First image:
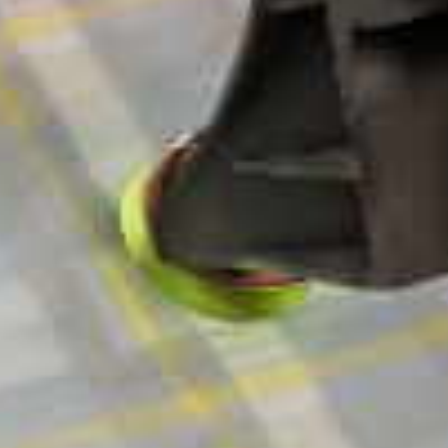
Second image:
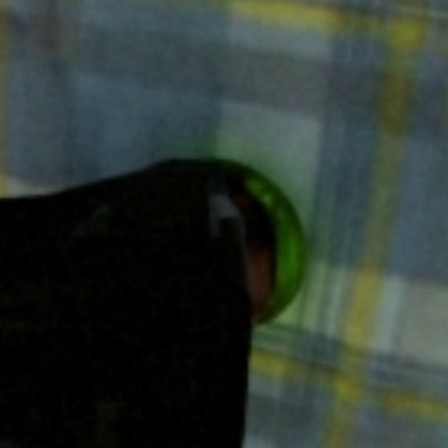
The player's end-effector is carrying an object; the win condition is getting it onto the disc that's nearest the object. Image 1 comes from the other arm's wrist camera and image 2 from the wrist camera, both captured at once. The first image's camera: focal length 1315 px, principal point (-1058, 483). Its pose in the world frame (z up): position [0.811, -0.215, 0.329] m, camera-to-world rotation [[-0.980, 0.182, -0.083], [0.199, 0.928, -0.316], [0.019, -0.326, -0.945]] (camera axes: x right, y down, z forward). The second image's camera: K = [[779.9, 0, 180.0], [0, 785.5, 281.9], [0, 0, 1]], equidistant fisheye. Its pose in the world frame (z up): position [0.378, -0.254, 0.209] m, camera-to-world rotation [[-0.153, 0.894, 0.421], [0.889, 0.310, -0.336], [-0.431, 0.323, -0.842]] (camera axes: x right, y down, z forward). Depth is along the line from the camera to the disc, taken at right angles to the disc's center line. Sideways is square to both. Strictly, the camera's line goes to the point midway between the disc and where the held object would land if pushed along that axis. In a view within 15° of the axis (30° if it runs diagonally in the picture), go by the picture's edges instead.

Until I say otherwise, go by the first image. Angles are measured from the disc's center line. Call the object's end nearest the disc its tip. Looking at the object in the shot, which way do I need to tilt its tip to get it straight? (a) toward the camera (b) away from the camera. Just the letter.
a

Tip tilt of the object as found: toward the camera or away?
As found, the tip is tilted 10.3° away from the camera.

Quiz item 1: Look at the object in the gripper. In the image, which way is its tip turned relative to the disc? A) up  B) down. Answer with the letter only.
A

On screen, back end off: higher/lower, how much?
Lower, 3.2°

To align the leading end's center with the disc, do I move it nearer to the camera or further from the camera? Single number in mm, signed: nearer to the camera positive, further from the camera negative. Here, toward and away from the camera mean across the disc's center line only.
2

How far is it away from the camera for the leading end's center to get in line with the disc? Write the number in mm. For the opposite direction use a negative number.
-2
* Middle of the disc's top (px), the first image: (228, 229)
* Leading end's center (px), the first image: (243, 209)
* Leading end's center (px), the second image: (193, 248)
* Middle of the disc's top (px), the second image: (210, 251)
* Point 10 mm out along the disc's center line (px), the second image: (193, 263)
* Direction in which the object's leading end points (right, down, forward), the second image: [0.36, -0.49, 0.80]
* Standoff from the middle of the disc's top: 5 mm
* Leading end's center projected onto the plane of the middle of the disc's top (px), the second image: (201, 243)
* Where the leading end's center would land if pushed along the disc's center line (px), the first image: (226, 218)

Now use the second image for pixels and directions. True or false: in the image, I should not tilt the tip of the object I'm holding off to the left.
True
